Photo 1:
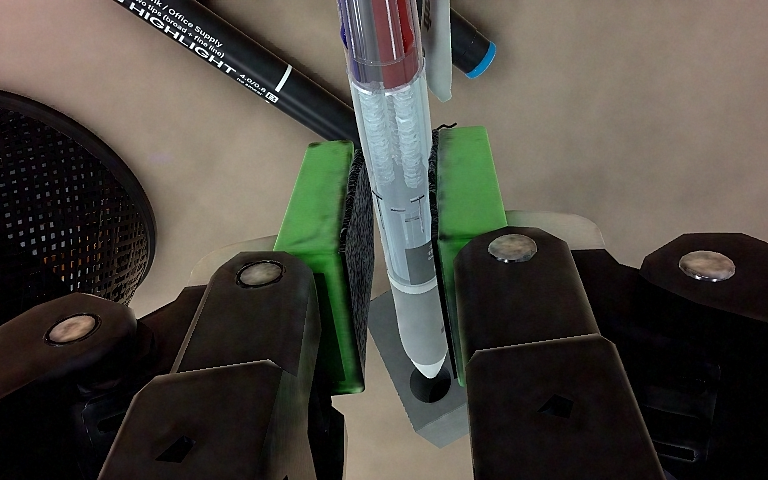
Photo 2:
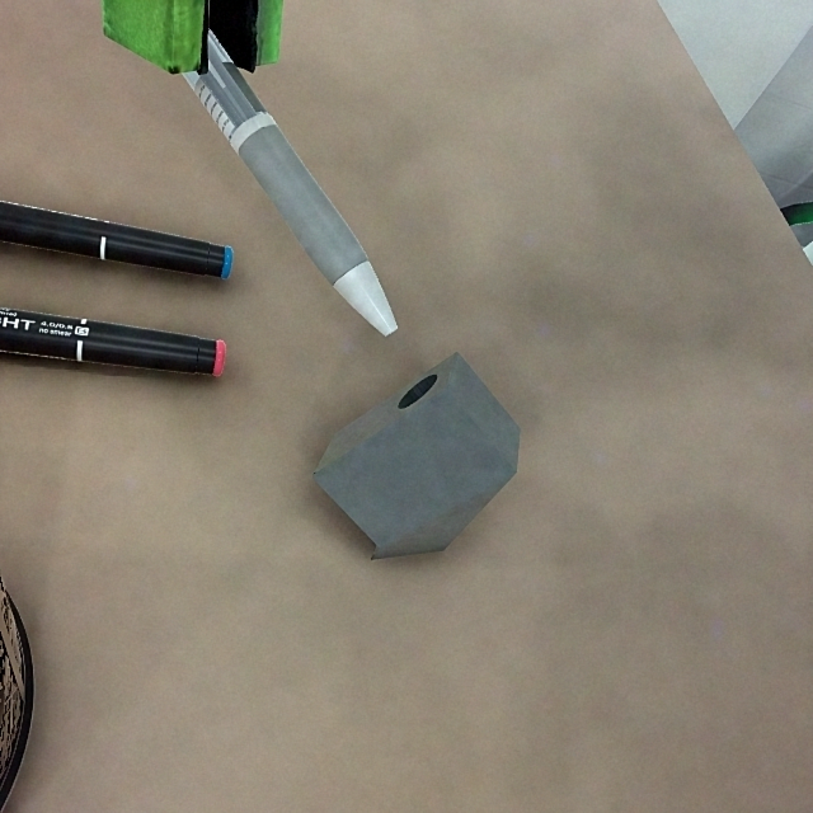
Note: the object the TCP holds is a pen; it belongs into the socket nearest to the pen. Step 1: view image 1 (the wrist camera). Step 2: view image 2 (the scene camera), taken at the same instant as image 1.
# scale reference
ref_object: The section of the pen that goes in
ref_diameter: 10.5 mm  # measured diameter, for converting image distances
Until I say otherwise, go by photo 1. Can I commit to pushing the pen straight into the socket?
Not yet. Tilt the pen's rear end 13° left and 6° down in the image, pivoting on its leading end. Move the pen 4.1 mm left and 1.6 mm up in the image. Then slide it straight in.
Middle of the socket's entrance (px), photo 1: [430, 381]
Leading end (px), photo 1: [430, 372]
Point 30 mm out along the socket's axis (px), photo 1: [393, 348]
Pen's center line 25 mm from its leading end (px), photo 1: [424, 327]
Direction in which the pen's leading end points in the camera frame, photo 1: [0.11, 0.54, 0.84]
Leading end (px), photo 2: [391, 332]
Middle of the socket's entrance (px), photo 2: [417, 391]
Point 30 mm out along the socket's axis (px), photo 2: [328, 287]
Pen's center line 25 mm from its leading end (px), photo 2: [326, 238]
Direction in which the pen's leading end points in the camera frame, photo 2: [0.57, 0.82, 0.04]
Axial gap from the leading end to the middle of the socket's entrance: 13.6 mm
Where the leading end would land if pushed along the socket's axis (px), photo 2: [430, 378]
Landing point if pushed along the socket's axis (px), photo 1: [445, 386]
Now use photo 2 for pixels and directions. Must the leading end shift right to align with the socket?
No
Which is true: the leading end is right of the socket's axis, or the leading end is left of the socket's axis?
Right
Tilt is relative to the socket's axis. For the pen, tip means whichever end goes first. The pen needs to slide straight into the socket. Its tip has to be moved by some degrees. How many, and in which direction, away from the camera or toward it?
14 degrees, away from the camera.
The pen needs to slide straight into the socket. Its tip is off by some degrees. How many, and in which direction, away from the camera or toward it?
14 degrees, toward the camera.
